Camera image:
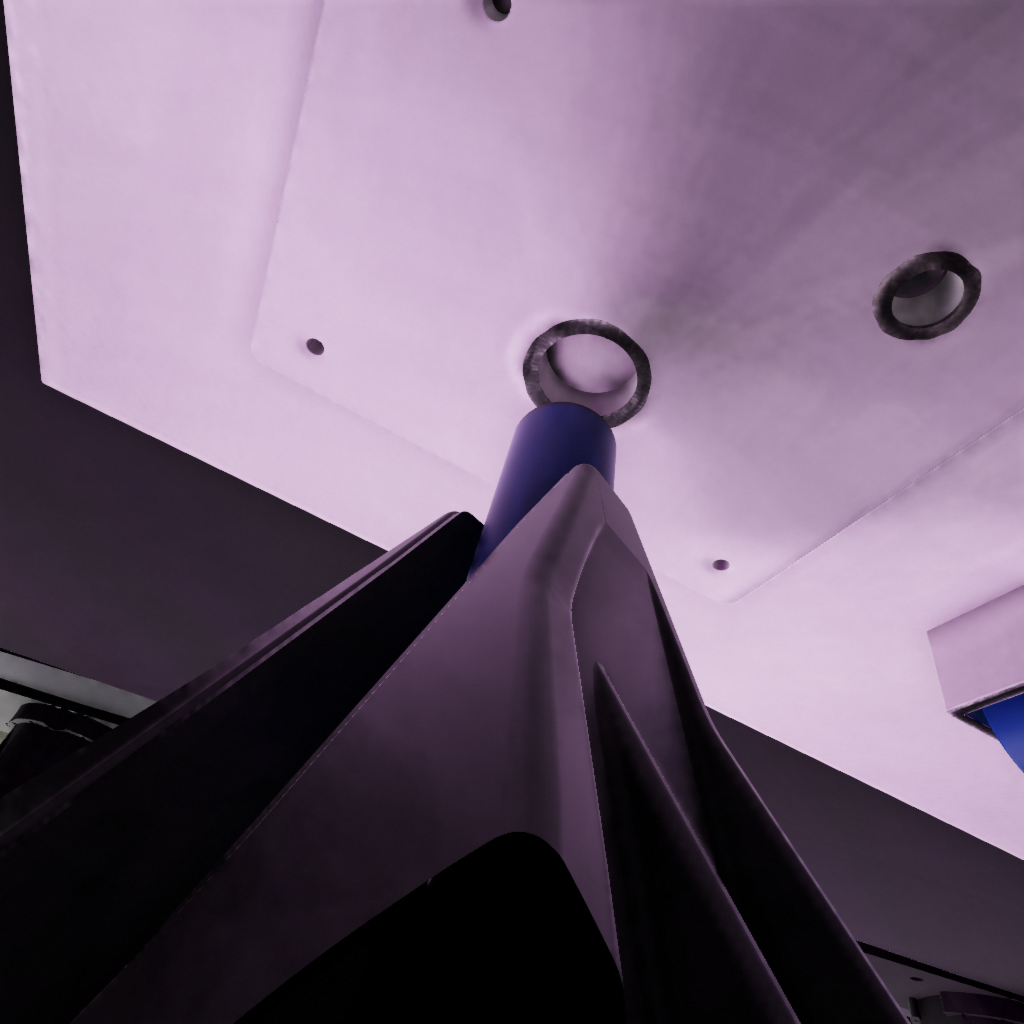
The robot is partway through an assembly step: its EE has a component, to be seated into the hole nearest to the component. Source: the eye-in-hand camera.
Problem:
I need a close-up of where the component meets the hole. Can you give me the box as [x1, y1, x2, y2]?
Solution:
[500, 310, 740, 550]
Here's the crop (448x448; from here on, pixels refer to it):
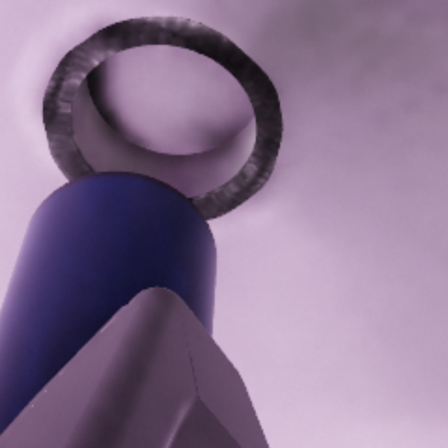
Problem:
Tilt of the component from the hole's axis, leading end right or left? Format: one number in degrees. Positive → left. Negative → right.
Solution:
+2
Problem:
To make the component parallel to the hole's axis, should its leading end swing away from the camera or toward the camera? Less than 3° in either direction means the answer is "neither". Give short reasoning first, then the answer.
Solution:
If it were straight, the component would be seen about 41° from end-on
It's seen about 30° from end-on
Its back end leans 41 - 30 = 11° toward the camera, so its leading end points away from the camera
Answer: Toward
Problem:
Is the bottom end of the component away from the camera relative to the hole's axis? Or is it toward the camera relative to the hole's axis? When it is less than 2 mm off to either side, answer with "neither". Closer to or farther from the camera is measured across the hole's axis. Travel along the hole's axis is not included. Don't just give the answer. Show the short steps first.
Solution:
Leading end at (119, 256), hole at (161, 128)
Gap along the axis ≈ 18.0 mm
Pushed straight in, it lands at (152, 130)
Its miss has a component of 4.1 px away from the camera
Scale that way ≈ 9.35 px/mm
Offset = 4.1 / 9.35 = 0.4 mm
Answer: neither
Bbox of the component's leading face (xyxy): [24, 168, 217, 337]
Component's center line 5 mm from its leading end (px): (113, 288)
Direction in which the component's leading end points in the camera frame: [0.16, -0.58, 0.80]
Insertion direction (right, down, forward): [0.22, -0.70, 0.68]
